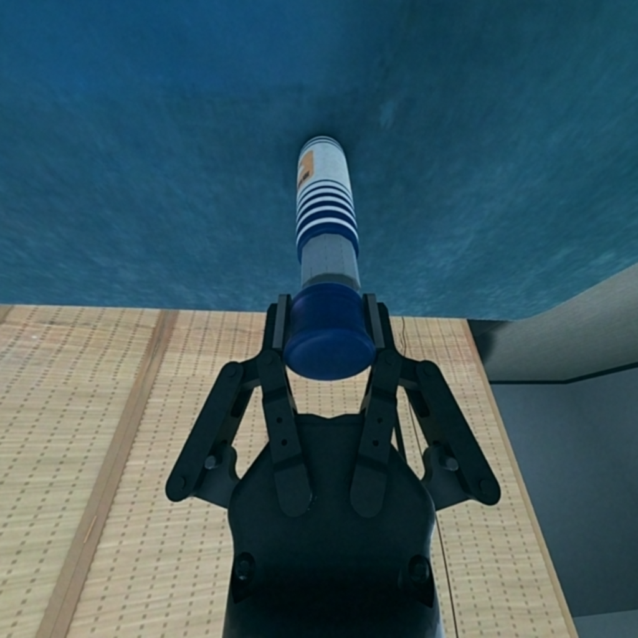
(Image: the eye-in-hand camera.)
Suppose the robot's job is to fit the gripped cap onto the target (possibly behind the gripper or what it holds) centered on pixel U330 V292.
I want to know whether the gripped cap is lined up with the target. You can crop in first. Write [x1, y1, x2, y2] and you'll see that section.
[230, 250, 390, 410]
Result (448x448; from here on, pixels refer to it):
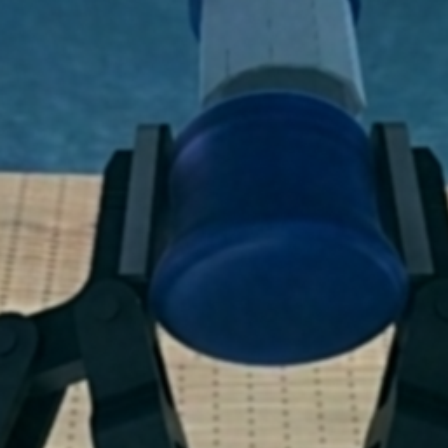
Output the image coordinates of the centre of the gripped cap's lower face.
(270, 169)
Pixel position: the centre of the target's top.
(281, 118)
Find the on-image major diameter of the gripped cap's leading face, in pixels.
204 px
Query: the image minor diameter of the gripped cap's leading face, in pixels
141 px
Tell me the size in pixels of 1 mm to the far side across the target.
2.5
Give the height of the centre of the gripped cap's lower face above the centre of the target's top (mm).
15.4 mm
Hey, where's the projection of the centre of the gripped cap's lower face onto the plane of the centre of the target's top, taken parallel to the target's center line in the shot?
(267, 116)
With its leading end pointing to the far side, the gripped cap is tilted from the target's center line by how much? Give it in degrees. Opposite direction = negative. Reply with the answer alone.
11
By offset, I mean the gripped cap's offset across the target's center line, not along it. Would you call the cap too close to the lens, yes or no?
Yes
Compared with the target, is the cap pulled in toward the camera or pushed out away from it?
Pulled in
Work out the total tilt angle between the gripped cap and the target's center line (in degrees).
11 degrees
